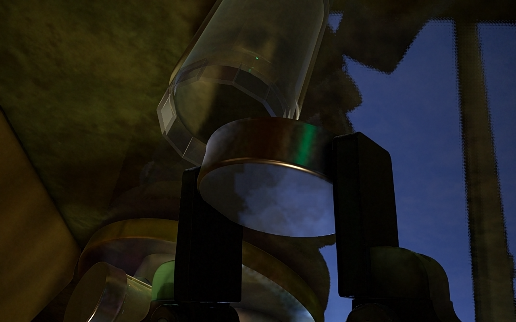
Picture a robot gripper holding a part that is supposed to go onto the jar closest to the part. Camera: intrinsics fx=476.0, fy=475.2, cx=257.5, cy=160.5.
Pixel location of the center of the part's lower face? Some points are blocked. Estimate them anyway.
(284, 164)

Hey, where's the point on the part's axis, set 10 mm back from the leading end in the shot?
(277, 195)

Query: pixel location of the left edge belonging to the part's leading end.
(205, 142)

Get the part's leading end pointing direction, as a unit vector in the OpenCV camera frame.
[0.20, -0.84, 0.49]

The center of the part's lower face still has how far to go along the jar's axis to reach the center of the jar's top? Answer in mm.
5.7 mm

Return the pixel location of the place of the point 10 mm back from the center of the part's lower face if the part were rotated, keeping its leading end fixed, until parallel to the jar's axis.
(276, 190)

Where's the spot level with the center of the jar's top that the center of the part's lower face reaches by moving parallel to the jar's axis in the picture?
(288, 150)

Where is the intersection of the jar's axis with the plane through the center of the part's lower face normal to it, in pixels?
(213, 145)

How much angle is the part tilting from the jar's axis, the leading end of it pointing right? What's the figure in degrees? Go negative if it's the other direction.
-5

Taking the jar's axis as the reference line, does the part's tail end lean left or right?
right

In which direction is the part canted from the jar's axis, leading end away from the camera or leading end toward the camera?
toward

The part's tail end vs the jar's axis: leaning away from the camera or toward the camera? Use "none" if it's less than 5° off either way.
away

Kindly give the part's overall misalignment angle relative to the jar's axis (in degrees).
14

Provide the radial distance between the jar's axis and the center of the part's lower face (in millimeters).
20.7
